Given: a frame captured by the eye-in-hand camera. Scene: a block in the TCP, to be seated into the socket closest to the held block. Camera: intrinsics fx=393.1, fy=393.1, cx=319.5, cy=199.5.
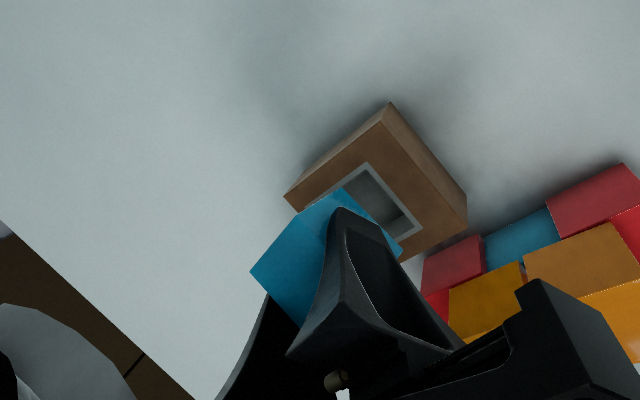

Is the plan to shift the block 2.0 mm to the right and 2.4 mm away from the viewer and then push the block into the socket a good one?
Not yet. Swing the block's rear end 14° to the right and 4° away from the viewer, pivoting on its leading end. Turn it 12° clockwise, as seen from its rear end. Then make that move, and guide it straight in.

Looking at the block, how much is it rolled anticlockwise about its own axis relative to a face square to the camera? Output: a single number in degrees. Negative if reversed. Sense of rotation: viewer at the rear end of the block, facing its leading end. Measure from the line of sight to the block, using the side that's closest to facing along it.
2
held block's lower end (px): [346, 243]
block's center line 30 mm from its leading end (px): [315, 271]
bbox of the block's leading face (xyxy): [297, 186, 404, 295]
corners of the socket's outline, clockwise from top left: [311, 208], [366, 168], [415, 226], [357, 259]
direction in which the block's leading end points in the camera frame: [0.48, -0.30, 0.83]
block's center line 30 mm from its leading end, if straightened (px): [329, 283]
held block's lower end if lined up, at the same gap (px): [348, 248]
